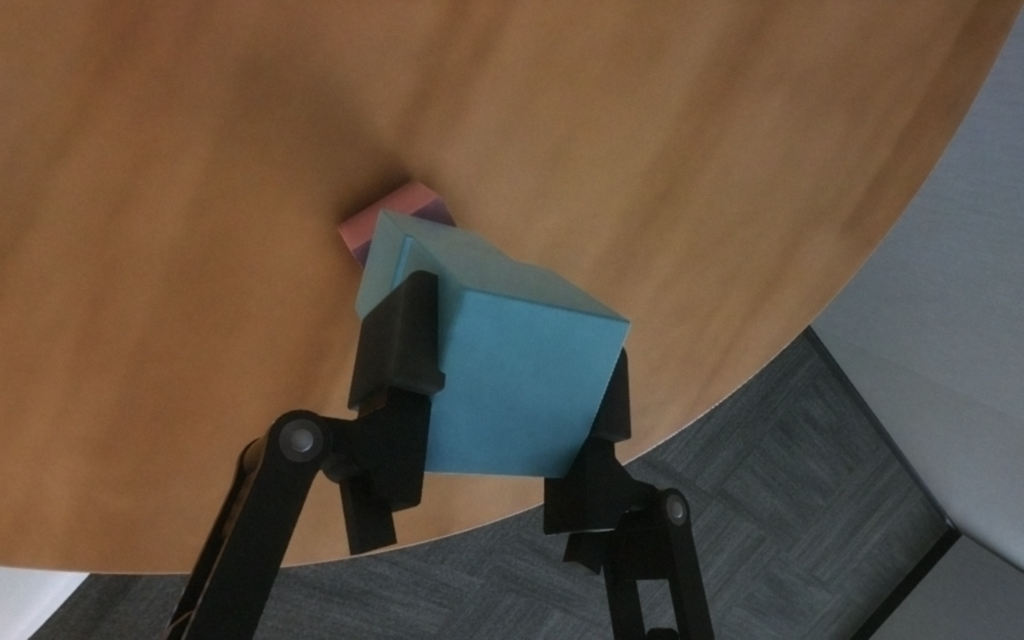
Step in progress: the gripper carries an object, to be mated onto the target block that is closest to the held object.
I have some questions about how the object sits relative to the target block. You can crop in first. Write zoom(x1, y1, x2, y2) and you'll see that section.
zoom(290, 150, 630, 490)
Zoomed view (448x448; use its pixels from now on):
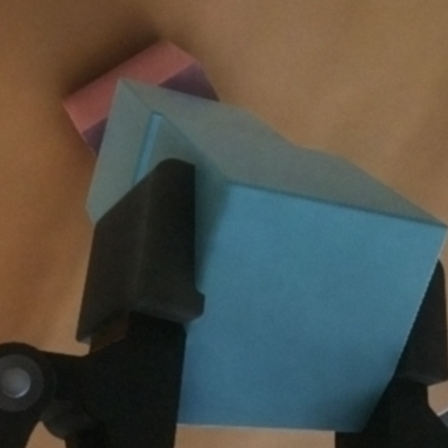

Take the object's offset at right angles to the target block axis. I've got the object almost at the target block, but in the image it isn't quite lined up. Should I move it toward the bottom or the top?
bottom

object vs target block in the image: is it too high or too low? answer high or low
high

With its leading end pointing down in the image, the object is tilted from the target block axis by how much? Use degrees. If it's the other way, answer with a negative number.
1

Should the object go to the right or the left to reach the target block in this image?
The right

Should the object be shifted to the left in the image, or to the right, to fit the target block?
It should be shifted to the right.

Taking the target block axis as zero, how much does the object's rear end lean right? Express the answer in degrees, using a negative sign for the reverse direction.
-1

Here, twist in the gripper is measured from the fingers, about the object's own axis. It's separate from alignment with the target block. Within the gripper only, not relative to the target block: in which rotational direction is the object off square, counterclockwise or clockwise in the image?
Counterclockwise

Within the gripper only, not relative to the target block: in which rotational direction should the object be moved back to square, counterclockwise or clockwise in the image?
Clockwise

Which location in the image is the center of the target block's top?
(206, 204)

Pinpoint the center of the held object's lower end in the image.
(229, 229)

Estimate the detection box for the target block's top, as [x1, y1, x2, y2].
[109, 110, 299, 284]

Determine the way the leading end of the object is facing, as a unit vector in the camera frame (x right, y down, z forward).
[-0.38, -0.36, 0.85]

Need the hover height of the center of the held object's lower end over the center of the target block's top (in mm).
29.5 mm

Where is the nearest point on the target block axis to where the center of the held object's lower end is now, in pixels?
(261, 269)

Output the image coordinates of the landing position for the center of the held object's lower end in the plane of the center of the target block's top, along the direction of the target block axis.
(177, 168)
